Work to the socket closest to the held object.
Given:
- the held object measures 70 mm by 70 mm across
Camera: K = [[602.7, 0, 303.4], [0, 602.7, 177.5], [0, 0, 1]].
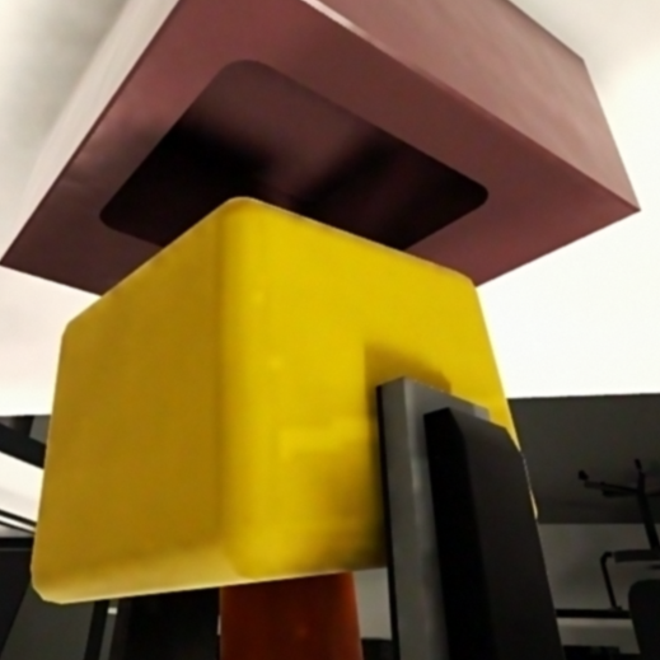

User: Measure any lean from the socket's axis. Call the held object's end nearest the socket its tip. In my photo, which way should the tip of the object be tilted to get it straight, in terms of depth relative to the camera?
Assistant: Away from the camera
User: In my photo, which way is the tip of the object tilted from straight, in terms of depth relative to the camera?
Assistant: Toward the camera
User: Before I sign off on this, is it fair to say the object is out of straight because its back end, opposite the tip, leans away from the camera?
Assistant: Yes
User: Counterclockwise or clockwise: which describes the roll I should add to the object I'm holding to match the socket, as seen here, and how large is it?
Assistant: Counterclockwise, 5°.
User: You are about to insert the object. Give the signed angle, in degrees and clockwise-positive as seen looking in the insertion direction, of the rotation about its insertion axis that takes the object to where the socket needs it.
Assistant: -5°
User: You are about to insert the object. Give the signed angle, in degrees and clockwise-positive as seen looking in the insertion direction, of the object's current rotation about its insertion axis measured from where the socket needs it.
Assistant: +5°
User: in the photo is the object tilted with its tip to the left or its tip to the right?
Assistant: left
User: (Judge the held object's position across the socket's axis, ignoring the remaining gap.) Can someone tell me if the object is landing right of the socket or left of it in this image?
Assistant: It's landing left of it.
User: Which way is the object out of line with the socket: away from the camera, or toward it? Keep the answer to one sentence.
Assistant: It is out of line away from the camera.
